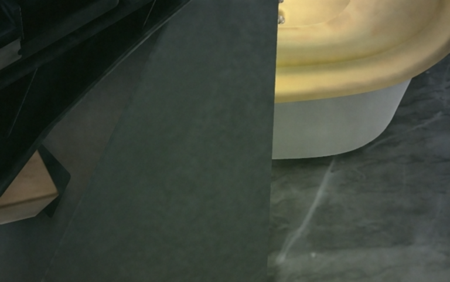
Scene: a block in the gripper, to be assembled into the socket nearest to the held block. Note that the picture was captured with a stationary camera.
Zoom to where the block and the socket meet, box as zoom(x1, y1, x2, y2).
zoom(0, 100, 160, 260)
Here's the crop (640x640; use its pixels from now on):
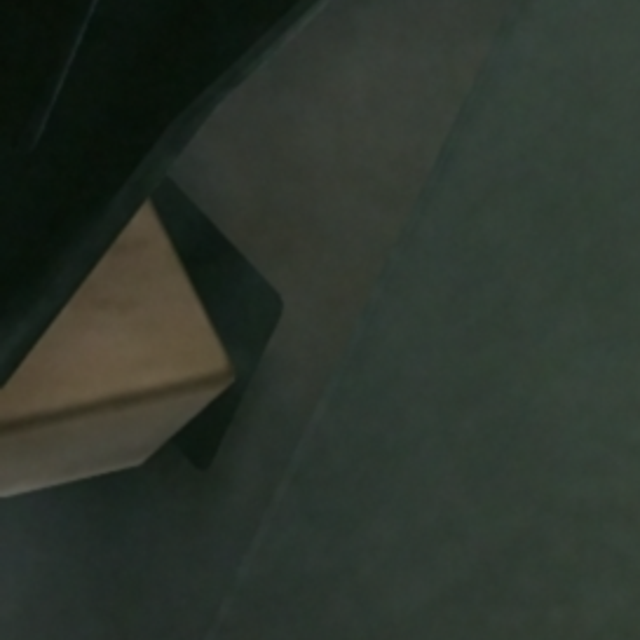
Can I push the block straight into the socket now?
No. Swing the block's back end 5° toward the top of the picture, pivoting on its leading end. Roll it 23° counterclockwise, as seen from its back end. Then guide it straight in.
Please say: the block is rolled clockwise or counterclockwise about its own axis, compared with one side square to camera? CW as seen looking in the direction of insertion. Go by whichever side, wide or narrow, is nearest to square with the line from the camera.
Counterclockwise
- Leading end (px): (127, 289)
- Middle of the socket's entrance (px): (149, 286)
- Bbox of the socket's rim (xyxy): [18, 98, 287, 477]
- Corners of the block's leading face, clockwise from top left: (13, 203), (110, 108), (245, 377), (143, 467)
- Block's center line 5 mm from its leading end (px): (80, 298)
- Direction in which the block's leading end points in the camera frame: [0.64, -0.14, 0.76]
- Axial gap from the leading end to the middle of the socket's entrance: 2.2 mm
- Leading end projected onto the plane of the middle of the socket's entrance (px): (147, 287)
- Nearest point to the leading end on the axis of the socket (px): (129, 288)
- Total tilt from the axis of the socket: 5°
